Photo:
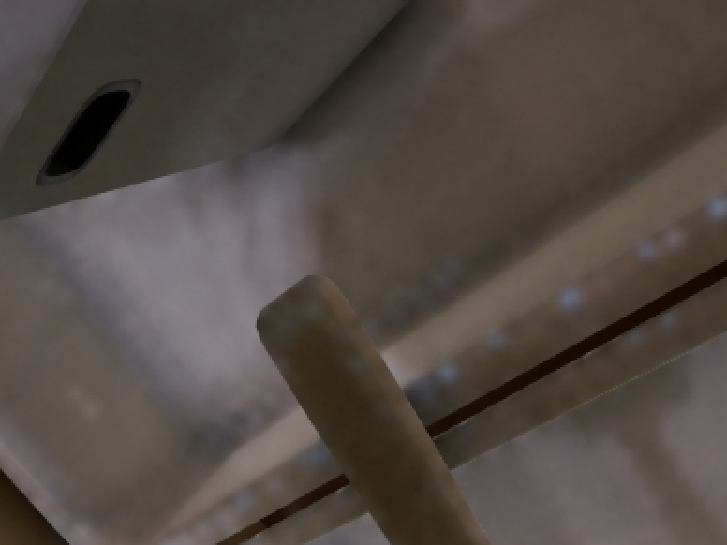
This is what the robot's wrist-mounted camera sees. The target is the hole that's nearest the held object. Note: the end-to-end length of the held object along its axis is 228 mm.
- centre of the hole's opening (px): (87, 135)
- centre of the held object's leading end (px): (284, 292)
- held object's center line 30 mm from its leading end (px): (398, 477)
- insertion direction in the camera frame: [-0.58, -0.79, -0.19]
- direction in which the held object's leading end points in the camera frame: [-0.51, -0.84, -0.16]
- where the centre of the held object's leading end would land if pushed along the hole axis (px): (133, 87)
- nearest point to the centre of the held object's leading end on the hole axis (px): (236, 330)
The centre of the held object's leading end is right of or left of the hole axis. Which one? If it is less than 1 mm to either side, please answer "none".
right
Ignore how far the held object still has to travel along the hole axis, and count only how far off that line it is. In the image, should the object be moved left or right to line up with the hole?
Left
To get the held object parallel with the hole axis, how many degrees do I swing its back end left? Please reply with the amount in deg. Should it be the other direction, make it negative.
-5
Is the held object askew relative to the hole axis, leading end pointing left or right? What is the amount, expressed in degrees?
right, 5°
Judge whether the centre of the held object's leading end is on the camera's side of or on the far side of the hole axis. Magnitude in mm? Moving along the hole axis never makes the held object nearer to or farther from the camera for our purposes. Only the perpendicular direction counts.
camera's side, 3.6 mm
